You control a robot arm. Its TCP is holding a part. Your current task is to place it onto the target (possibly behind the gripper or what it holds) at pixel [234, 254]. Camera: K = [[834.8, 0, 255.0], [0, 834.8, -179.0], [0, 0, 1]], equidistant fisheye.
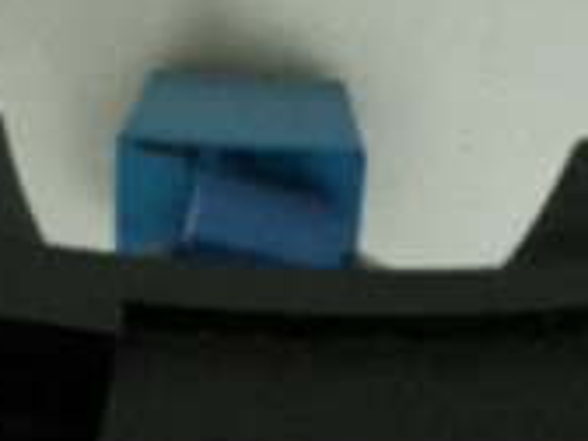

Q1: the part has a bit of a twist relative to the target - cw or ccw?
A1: cw

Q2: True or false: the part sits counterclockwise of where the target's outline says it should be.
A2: False.

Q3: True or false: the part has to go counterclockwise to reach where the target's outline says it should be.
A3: True.

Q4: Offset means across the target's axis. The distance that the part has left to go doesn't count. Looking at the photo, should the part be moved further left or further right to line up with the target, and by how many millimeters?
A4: Further left, 4.2 mm

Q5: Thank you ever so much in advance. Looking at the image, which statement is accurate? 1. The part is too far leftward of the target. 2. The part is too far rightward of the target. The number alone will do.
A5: 2

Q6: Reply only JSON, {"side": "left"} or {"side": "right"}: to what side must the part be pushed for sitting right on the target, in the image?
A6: {"side": "left"}

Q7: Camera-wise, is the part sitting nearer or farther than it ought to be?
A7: nearer

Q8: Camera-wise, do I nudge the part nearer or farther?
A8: farther

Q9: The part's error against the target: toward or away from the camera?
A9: Toward

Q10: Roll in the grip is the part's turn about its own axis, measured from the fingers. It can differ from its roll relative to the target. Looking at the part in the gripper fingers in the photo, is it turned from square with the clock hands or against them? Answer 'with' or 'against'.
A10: with

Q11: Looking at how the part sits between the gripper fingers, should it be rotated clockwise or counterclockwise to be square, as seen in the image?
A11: Counterclockwise

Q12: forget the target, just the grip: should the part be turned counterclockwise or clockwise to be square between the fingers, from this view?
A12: counterclockwise
